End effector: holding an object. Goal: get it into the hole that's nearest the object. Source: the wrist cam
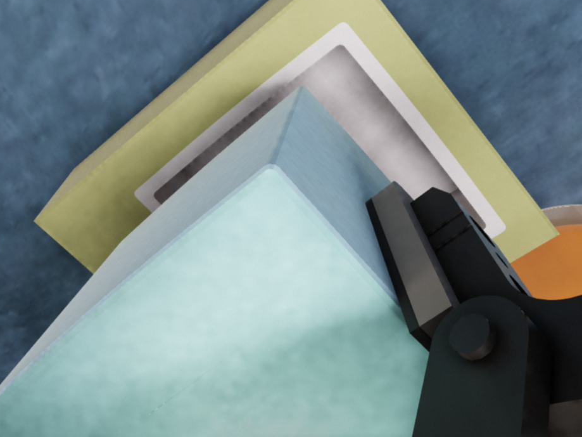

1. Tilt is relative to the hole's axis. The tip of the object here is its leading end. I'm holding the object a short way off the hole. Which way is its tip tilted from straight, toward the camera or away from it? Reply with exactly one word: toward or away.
away

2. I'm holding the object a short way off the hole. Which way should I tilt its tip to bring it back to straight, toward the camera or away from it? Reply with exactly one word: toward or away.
toward

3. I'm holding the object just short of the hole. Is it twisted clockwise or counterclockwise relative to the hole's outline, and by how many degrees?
Counterclockwise, 2 degrees.

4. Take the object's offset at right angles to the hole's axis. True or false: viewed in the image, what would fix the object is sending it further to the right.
True

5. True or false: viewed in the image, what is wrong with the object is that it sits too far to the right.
False

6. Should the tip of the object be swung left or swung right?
It should be swung left.

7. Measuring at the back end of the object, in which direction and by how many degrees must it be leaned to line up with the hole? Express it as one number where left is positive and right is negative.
-5°

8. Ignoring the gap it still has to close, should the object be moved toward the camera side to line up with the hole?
Yes

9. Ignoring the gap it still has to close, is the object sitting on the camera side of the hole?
No

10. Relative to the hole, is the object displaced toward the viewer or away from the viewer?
Away from the viewer
